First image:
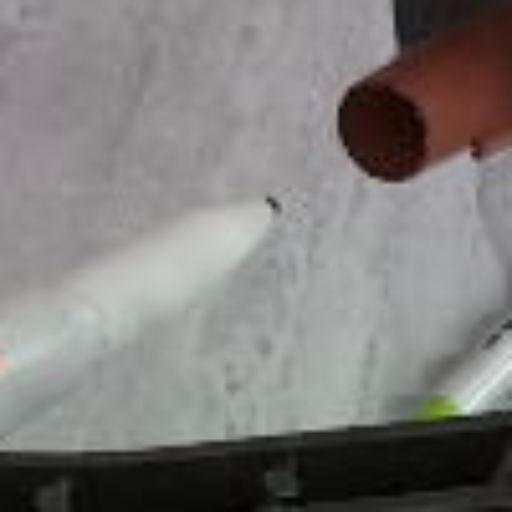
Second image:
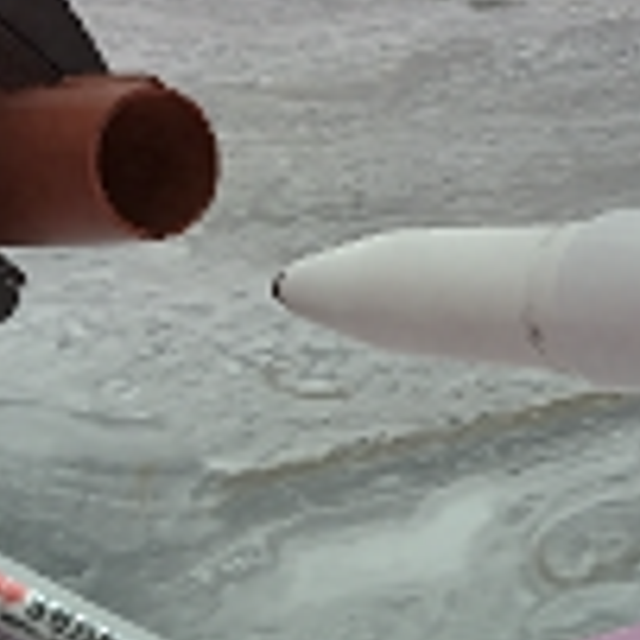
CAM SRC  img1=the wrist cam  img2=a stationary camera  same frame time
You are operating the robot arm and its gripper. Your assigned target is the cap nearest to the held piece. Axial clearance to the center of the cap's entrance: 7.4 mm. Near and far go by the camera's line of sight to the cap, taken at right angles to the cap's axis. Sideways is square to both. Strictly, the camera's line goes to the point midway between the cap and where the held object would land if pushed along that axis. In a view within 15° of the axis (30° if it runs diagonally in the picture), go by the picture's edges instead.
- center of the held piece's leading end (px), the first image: [275, 203]
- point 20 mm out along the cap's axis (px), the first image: [251, 206]
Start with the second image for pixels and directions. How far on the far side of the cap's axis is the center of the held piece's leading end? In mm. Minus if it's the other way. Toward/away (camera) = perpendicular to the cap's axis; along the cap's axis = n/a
4.8
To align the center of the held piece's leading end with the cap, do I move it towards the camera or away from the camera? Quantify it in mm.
4.8 mm towards
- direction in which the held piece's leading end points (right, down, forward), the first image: [0.66, -0.39, 0.64]
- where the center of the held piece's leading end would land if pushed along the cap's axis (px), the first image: [321, 177]
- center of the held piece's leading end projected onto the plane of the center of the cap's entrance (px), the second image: [215, 285]
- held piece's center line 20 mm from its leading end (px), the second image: [478, 295]
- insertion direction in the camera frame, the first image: [0.66, -0.38, 0.64]
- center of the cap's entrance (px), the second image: [157, 162]
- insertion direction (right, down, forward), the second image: [-0.56, 0.05, 0.82]
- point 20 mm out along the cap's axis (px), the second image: [333, 153]
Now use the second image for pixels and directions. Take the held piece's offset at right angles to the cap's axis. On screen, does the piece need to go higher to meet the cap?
Yes
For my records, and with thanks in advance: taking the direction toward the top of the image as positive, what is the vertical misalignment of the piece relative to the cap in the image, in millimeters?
-8.5 mm
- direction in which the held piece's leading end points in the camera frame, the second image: [-0.57, 0.05, 0.82]
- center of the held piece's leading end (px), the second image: [278, 287]
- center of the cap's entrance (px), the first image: [382, 131]
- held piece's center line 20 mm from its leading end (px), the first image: [138, 285]
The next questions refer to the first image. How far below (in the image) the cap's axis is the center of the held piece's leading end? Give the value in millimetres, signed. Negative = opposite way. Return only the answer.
0.9
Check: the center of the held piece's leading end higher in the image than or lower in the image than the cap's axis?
lower
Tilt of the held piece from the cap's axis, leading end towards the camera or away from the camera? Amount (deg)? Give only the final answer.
0°
